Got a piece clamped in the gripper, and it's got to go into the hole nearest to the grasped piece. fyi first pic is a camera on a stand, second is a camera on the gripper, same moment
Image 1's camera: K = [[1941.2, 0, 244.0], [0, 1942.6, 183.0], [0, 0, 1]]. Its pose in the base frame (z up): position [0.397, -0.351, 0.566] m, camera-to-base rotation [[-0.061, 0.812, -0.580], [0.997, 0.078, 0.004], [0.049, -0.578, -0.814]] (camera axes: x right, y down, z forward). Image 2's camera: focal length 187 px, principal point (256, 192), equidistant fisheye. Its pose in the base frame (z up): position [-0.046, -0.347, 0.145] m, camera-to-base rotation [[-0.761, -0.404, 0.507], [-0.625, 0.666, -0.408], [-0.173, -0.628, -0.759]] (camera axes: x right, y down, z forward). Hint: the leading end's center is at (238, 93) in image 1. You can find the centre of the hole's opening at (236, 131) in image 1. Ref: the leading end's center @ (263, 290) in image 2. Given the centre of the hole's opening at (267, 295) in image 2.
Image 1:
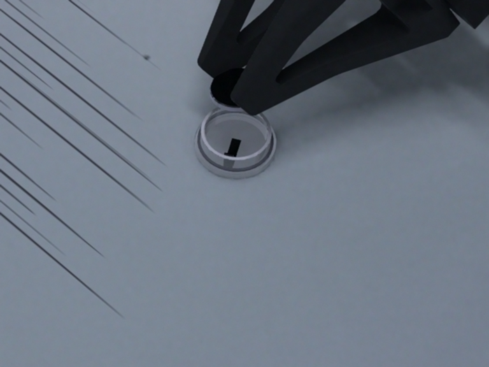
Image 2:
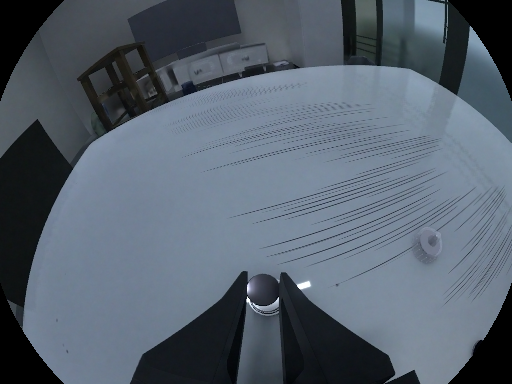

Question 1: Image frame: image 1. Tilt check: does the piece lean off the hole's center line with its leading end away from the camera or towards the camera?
Towards
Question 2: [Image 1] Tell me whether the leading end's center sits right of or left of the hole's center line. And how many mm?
0 mm
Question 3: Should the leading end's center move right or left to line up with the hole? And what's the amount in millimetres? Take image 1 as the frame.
0 mm
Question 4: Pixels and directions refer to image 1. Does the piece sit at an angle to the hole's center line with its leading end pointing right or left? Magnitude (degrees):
6 degrees right
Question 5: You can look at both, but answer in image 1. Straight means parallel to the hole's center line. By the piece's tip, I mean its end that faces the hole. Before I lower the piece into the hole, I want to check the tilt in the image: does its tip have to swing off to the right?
No
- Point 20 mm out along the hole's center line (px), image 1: (238, 97)
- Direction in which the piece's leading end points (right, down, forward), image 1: [0.06, 0.69, 0.72]
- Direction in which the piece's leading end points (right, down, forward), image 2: [0.00, 0.64, 0.77]
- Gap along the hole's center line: 22 mm
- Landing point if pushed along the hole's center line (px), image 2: (267, 295)
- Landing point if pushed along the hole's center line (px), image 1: (235, 130)
